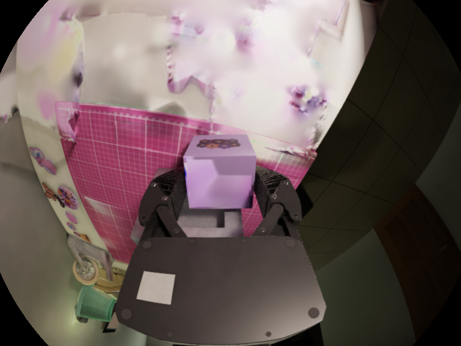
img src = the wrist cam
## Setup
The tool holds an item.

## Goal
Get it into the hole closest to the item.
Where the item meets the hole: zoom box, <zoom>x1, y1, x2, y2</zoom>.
<zoom>110, 110, 290, 290</zoom>
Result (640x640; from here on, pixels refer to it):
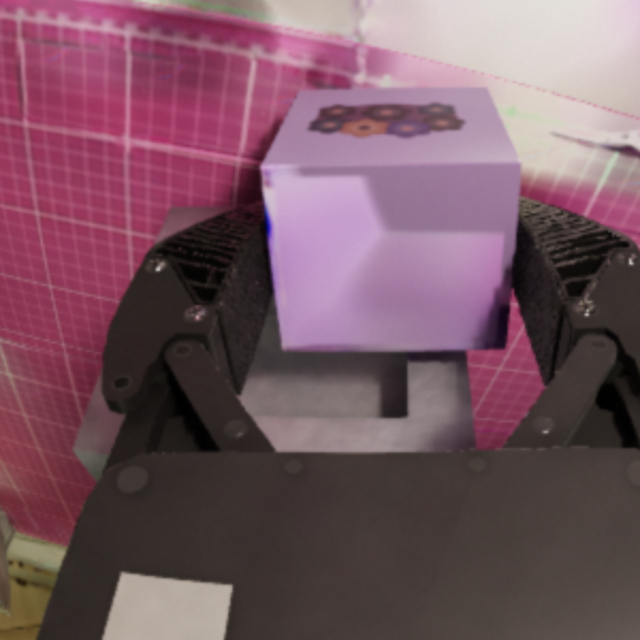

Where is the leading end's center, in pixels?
(394, 290)

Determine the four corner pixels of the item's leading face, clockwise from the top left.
(307, 243), (481, 240), (506, 350), (282, 354)

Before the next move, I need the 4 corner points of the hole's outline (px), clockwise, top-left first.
(218, 264), (405, 262), (408, 417), (175, 412)

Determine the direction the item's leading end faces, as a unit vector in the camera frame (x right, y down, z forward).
[-0.01, 0.87, 0.49]

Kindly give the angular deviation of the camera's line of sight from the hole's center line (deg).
43

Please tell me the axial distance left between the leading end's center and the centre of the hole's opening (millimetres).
7.8

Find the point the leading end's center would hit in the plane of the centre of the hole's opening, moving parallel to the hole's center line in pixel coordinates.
(394, 306)

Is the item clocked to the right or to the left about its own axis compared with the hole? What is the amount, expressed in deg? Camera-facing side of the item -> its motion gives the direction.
0 degrees

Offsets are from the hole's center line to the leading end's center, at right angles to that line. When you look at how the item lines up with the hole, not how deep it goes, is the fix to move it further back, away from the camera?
No

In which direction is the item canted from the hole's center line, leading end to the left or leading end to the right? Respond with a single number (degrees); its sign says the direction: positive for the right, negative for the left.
-1

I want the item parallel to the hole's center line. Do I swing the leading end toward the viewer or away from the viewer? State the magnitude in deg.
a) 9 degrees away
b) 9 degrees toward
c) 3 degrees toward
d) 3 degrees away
a
